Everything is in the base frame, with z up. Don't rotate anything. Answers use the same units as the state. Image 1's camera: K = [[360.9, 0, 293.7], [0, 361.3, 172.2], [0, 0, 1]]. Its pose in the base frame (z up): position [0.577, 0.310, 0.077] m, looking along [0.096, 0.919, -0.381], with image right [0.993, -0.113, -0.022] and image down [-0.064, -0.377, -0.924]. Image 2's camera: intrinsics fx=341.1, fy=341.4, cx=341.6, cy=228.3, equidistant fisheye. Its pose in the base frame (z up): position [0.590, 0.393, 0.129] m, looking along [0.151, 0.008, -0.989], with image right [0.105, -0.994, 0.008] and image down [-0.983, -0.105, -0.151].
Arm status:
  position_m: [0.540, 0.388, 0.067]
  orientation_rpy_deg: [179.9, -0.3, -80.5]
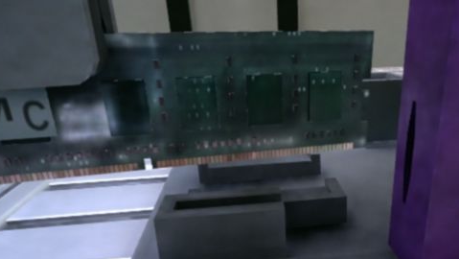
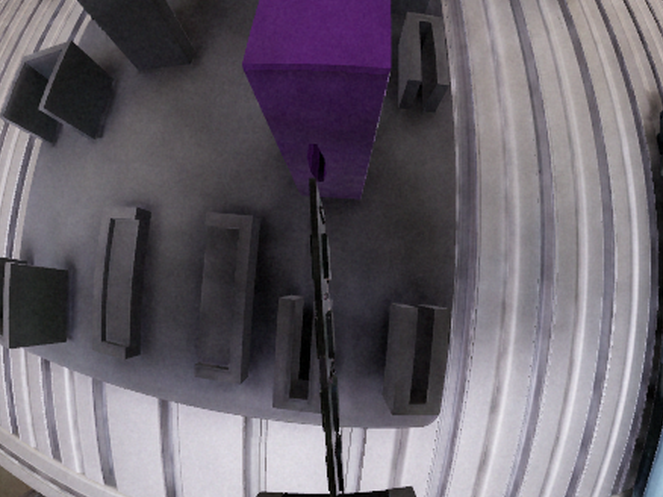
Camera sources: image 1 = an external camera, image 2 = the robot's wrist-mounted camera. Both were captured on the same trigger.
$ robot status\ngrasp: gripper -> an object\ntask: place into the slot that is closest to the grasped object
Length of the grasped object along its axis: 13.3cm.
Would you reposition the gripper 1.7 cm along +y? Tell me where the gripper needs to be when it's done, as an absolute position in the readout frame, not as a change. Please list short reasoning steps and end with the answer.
Now at [0.540, 0.388, 0.067]
Move by [0.000, 0.017, 0.000]
x: 0.540 + 0.000 = 0.540
y: 0.388 + 0.017 = 0.405
z: 0.067 + 0.000 = 0.067
Final answer: [0.540, 0.405, 0.067]

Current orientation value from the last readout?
[179.9, -0.3, -80.5]
